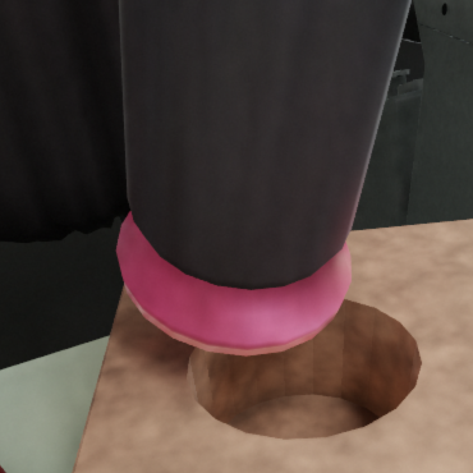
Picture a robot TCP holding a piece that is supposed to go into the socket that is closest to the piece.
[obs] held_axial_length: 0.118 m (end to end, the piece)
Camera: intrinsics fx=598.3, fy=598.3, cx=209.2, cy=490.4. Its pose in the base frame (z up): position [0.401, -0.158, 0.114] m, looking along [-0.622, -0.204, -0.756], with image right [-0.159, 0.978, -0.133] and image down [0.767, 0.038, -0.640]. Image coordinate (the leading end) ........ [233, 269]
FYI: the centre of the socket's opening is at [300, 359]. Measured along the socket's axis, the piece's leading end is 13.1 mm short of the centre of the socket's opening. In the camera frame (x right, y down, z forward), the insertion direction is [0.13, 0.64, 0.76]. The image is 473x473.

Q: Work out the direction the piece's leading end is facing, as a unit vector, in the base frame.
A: [-0.20, -0.25, -0.95]
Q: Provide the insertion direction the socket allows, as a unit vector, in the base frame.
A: [0.00, 0.00, -1.00]
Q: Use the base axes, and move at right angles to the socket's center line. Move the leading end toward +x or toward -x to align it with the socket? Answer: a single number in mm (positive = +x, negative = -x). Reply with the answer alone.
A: 9
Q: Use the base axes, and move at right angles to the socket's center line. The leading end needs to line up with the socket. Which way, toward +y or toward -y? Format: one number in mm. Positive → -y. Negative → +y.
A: -12
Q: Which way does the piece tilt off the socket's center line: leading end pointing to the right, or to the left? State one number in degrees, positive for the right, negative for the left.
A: -13
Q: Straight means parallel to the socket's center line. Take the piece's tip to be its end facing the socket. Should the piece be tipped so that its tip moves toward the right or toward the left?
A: Its tip should move toward the right.
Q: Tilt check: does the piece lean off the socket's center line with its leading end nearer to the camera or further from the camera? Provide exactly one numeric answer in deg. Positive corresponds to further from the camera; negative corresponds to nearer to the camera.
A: 14
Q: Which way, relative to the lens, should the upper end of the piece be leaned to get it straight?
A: Away from the lens
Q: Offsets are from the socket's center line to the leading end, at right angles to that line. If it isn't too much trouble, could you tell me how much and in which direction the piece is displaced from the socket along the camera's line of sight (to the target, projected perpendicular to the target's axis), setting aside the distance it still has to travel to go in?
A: 11 mm away from the camera
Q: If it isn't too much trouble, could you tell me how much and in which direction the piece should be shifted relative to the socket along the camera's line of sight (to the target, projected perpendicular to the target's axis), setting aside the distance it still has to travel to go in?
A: 11 mm toward the camera
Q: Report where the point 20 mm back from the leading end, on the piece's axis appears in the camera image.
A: [250, 165]
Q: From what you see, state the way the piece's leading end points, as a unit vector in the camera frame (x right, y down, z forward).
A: [-0.09, 0.45, 0.89]
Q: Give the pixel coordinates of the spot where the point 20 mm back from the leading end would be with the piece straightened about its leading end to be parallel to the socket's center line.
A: [220, 149]
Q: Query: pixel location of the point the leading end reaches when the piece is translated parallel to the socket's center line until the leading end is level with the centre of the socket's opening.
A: [240, 331]
